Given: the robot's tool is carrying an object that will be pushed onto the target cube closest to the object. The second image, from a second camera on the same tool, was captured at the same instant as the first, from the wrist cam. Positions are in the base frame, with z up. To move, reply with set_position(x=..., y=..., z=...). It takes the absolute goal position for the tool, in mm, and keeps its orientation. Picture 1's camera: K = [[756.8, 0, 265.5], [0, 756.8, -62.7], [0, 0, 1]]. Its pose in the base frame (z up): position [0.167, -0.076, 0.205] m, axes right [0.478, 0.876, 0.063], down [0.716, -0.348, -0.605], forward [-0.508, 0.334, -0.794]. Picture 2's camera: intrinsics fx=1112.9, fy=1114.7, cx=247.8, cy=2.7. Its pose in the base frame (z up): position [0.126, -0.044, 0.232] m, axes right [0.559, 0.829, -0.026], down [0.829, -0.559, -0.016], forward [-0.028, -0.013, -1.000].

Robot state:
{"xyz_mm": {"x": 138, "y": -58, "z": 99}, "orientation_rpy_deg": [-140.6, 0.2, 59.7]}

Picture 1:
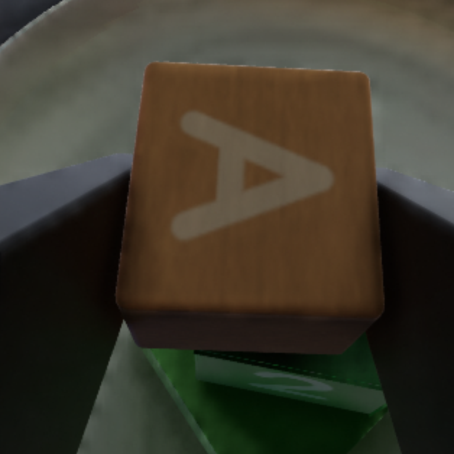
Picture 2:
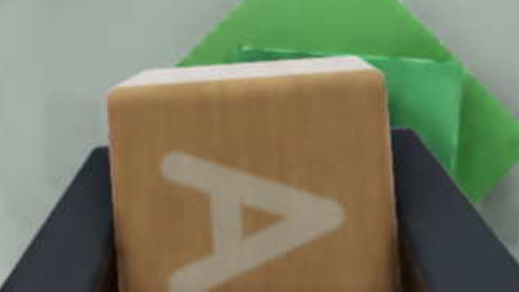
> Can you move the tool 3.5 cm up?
set_position(x=138, y=-58, z=134)
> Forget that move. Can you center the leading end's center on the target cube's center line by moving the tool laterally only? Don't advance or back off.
set_position(x=144, y=-49, z=99)
